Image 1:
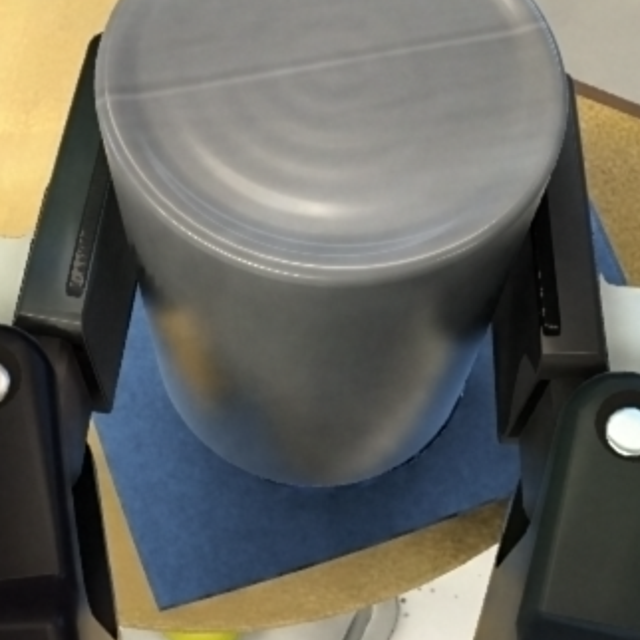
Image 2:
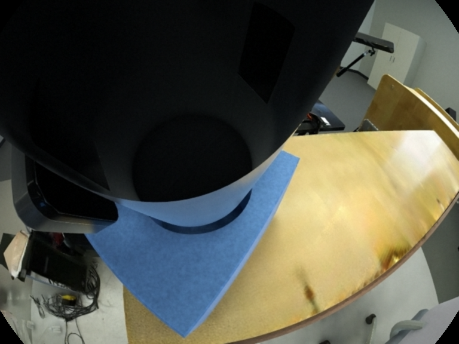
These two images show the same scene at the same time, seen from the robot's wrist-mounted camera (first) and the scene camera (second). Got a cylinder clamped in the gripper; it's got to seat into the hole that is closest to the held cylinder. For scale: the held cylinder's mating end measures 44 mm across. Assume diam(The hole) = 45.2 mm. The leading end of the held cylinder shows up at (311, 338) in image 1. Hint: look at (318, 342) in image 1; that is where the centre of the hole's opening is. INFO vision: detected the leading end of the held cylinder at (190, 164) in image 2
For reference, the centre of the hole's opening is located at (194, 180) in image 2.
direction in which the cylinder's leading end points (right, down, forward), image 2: [-0.08, 0.34, 0.94]
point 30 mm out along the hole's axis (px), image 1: (287, 323)
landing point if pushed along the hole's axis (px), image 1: (320, 343)
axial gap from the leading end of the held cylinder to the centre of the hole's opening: 9.4 mm
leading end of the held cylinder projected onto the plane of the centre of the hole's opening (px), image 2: (193, 180)
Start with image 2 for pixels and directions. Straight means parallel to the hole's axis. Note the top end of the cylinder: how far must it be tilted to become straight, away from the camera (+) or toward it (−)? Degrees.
21°
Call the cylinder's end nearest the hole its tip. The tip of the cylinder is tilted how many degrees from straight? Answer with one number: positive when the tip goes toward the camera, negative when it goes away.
-21°
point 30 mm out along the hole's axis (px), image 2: (182, 114)
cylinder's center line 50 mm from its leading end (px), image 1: (332, 140)
